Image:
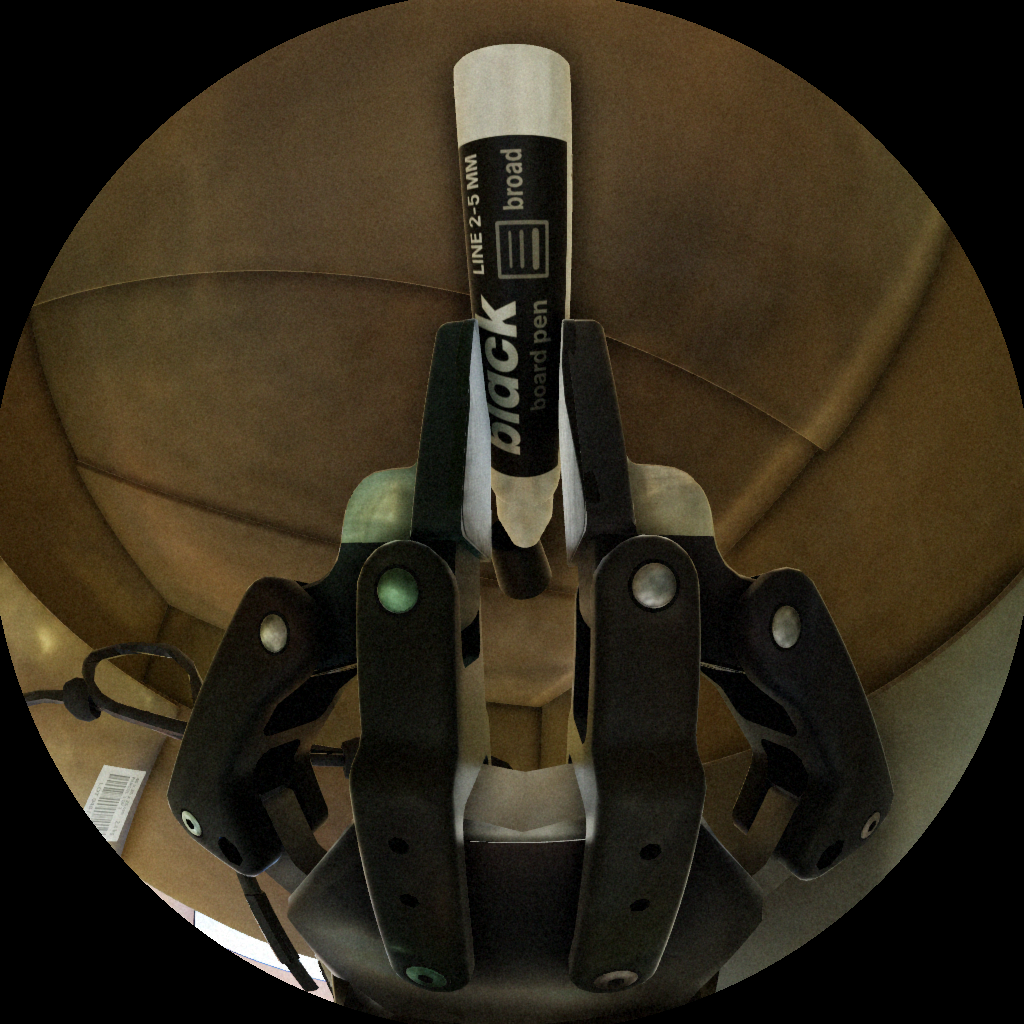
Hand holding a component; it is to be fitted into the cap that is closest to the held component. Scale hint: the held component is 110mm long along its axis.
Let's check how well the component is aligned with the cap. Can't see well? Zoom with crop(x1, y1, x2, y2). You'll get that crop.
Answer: crop(430, 390, 660, 620)
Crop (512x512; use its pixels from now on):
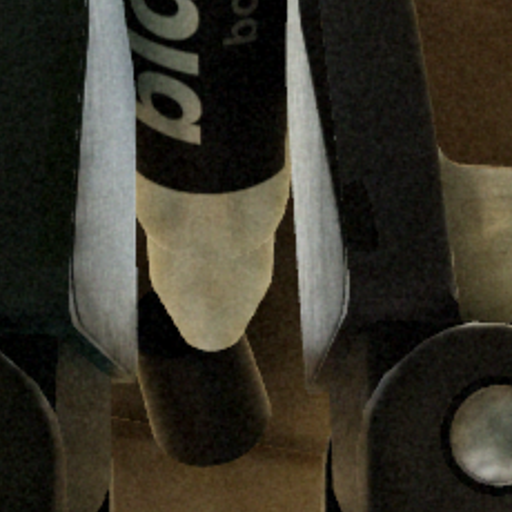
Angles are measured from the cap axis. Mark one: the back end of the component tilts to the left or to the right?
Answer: right
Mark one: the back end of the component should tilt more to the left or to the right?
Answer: left
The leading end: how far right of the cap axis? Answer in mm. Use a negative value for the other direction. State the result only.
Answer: +3.7
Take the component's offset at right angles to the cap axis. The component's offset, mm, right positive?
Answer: 3.7 mm
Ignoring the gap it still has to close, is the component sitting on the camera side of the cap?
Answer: Yes
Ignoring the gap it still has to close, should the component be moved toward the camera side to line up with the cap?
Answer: No
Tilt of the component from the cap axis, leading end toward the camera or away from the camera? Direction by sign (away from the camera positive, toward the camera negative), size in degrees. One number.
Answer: +3
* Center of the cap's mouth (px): [180, 318]
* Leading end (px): [211, 326]
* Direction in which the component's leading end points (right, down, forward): [0.03, 0.71, 0.70]
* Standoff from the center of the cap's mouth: 4.3 mm
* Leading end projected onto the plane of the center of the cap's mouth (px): [217, 348]
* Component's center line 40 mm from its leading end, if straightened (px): [134, 46]
